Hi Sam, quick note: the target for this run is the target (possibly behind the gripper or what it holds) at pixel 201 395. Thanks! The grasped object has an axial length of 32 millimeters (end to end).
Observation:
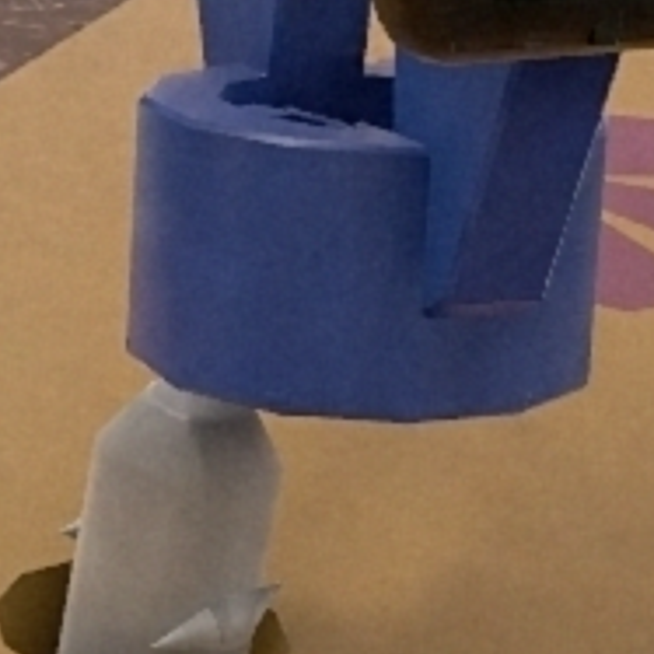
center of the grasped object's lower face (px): (362, 362)
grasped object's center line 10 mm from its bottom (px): (374, 150)
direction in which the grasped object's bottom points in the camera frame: [-0.07, 0.98, 0.18]
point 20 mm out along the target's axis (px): (271, 5)
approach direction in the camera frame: [-0.21, 0.93, 0.29]
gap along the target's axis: 5.6 mm
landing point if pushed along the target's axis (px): (340, 471)
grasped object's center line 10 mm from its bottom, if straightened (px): (401, 161)

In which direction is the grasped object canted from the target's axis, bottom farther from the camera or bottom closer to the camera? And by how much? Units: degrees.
closer, 7°

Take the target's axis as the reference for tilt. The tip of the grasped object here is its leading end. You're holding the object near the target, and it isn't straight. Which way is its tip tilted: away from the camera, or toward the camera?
toward

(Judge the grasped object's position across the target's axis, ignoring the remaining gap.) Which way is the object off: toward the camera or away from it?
Toward the camera, 5.8 mm.

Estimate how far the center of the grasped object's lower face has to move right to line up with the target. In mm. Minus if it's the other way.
-7.2

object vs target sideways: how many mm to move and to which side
7.2 mm, left

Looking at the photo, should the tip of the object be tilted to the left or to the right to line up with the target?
To the left.

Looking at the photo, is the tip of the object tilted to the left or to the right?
To the right.
